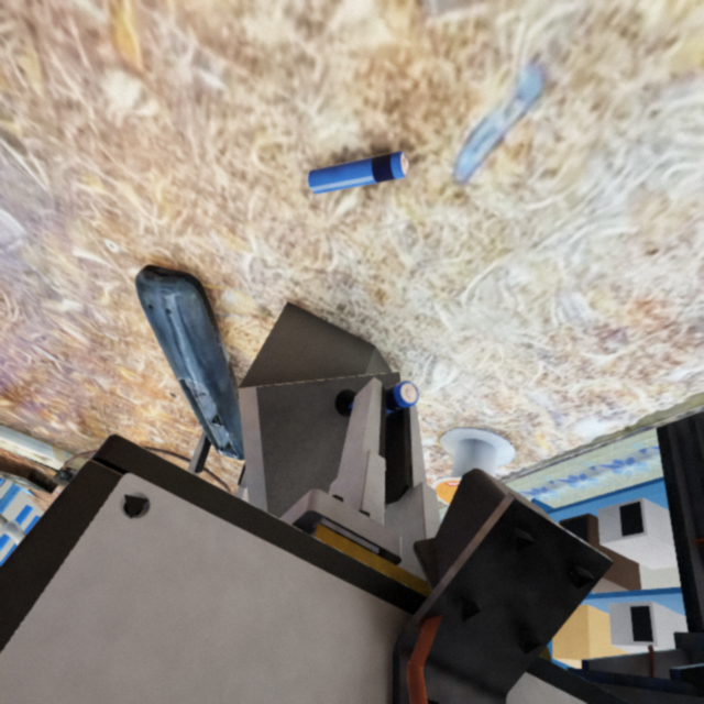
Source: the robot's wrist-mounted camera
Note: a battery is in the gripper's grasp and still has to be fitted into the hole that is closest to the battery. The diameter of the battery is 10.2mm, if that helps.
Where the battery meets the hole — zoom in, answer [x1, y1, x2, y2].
[300, 350, 420, 470]
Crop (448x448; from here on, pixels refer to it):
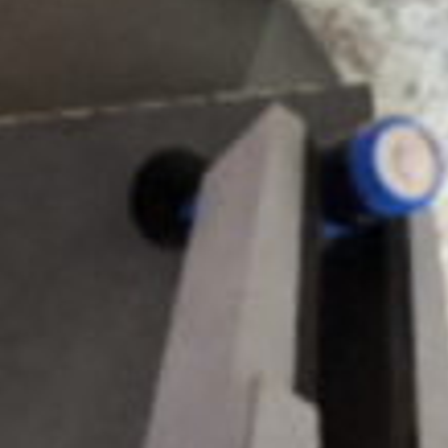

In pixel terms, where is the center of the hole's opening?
(177, 199)

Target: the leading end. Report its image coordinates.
(212, 231)

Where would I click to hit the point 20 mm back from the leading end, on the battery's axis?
(296, 201)

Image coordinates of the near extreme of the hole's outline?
(130, 197)

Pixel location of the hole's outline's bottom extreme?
(174, 251)

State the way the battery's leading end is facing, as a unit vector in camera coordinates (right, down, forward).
[-0.48, 0.29, 0.83]

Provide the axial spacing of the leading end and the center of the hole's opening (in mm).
4.1

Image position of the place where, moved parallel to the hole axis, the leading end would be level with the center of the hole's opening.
(198, 230)

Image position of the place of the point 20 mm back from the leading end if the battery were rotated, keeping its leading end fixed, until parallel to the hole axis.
(291, 236)

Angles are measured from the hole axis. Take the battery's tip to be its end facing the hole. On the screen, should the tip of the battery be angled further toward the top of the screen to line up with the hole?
Yes

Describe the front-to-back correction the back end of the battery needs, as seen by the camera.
Leaning toward the camera

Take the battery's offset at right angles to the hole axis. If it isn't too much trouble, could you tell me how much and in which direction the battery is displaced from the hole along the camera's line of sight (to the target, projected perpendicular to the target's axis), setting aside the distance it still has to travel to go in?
3.2 mm away from the camera

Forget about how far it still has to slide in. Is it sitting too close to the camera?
No
